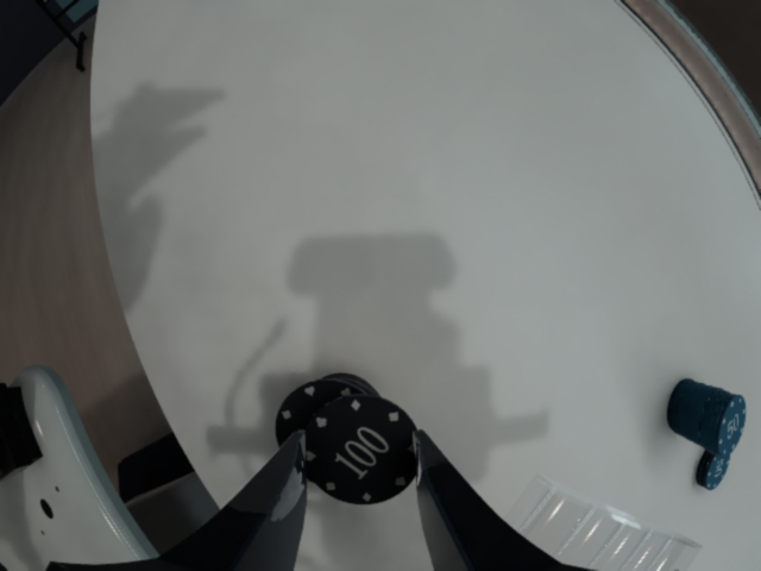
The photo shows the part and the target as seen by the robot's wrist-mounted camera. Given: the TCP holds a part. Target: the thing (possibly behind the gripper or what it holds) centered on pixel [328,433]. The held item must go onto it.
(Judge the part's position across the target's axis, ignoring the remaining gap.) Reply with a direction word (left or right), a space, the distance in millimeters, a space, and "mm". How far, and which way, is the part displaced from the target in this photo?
right 12.1 mm
